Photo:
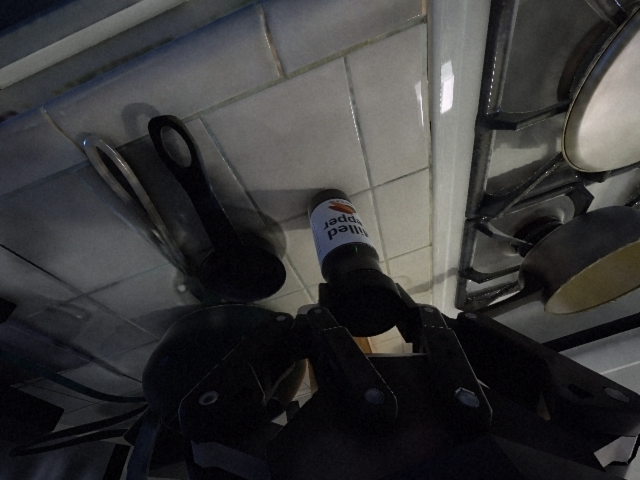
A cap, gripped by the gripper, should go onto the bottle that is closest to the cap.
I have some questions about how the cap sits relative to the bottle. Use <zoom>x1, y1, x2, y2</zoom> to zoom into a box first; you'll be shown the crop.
<zoom>290, 250, 400, 360</zoom>
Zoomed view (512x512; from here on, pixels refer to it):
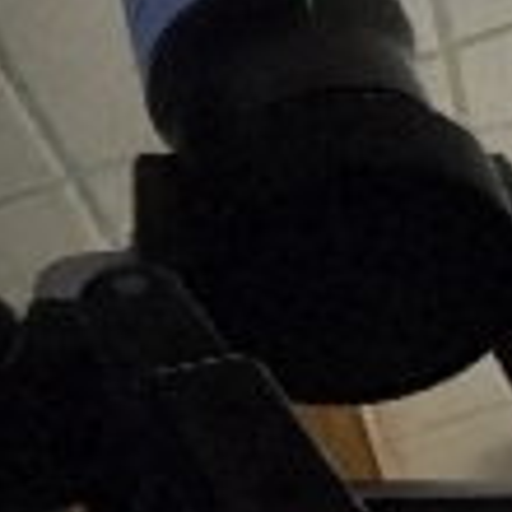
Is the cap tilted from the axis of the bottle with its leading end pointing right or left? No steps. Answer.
right
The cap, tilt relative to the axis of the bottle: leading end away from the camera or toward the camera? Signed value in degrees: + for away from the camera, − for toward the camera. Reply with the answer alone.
11
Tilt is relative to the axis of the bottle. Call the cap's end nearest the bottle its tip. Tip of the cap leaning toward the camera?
No
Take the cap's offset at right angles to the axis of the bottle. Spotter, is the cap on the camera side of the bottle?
Yes
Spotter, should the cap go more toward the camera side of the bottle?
No
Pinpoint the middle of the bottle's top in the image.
(318, 179)
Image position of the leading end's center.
(336, 218)
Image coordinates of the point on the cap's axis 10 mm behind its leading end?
(349, 275)
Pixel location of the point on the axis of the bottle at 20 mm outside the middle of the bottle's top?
(361, 298)
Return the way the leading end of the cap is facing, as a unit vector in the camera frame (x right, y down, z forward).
[-0.01, -0.52, 0.85]
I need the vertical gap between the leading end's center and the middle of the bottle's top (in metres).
0.0107 m
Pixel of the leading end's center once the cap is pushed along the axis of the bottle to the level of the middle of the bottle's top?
(314, 158)
